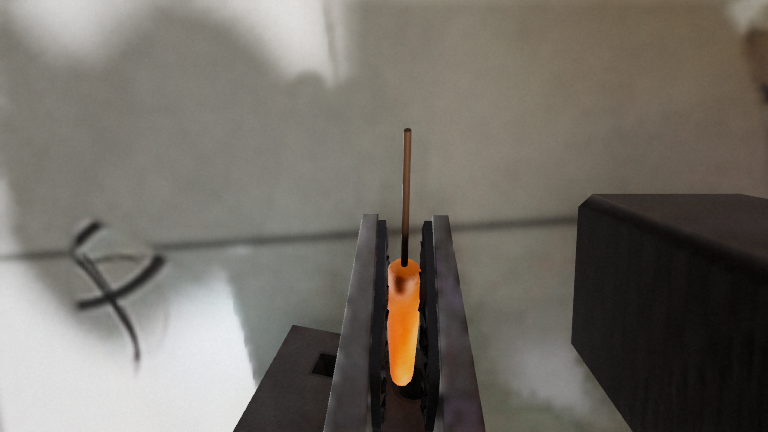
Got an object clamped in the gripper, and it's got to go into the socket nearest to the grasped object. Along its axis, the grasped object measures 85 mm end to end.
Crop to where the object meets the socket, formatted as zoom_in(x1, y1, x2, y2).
zoom_in(340, 300, 460, 420)
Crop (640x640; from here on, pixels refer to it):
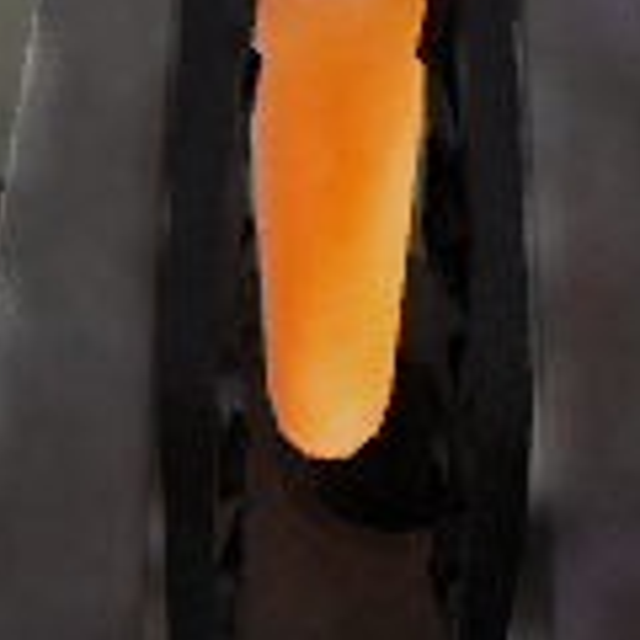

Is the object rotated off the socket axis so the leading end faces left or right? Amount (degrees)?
left, 4°

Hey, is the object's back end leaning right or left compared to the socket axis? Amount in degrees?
right, 4°

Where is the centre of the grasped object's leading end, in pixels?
(328, 423)

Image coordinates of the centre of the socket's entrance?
(398, 444)

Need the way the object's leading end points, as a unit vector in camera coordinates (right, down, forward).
[0.00, 0.82, 0.57]

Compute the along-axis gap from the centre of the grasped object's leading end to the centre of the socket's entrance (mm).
3 mm

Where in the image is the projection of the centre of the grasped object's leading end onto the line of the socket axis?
(396, 417)

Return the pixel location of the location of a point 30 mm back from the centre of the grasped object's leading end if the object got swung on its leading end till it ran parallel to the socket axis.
(295, 68)
